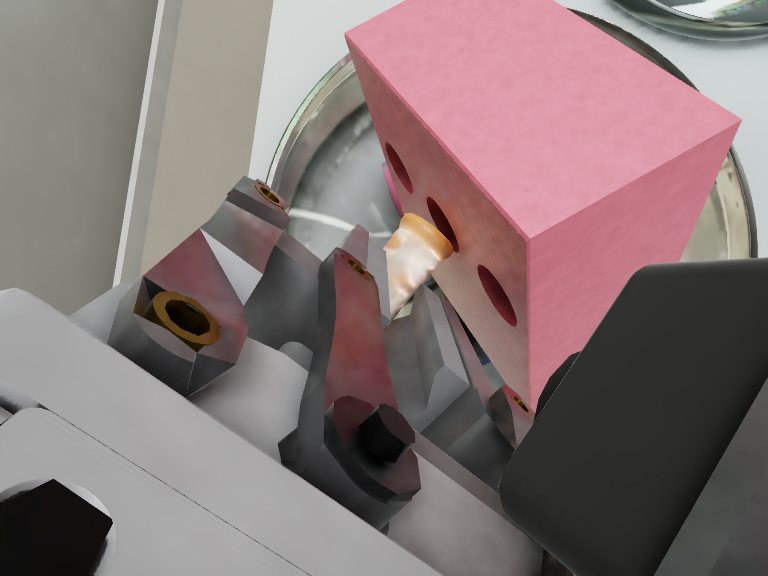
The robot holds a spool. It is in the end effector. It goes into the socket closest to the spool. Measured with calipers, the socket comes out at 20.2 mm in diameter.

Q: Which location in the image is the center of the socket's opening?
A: x=442, y=225
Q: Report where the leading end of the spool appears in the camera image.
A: x=430, y=232
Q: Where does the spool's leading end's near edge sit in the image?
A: x=436, y=227
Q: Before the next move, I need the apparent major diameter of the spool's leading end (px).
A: 61
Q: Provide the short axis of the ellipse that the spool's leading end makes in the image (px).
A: 14
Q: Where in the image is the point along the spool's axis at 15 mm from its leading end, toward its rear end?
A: x=400, y=268
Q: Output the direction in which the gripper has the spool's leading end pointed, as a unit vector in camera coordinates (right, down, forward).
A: [0.63, -0.77, 0.08]
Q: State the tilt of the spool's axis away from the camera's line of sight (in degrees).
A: 77
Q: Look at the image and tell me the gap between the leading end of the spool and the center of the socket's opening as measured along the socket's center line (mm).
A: 4.6
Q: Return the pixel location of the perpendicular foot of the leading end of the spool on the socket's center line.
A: x=430, y=231
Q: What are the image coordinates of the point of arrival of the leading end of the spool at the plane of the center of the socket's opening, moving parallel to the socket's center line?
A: x=442, y=225
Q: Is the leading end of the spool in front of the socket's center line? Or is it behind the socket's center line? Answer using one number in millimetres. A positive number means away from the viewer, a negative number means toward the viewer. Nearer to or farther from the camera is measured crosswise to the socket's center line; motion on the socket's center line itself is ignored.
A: 0.2
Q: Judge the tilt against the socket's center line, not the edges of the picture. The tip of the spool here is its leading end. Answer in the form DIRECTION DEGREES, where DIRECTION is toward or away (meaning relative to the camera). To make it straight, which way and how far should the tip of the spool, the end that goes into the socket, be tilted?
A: toward 4
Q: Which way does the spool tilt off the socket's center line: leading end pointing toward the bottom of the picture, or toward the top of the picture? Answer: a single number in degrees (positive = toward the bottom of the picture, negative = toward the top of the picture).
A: -21
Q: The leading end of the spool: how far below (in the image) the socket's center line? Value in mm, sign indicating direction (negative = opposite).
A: 0.1
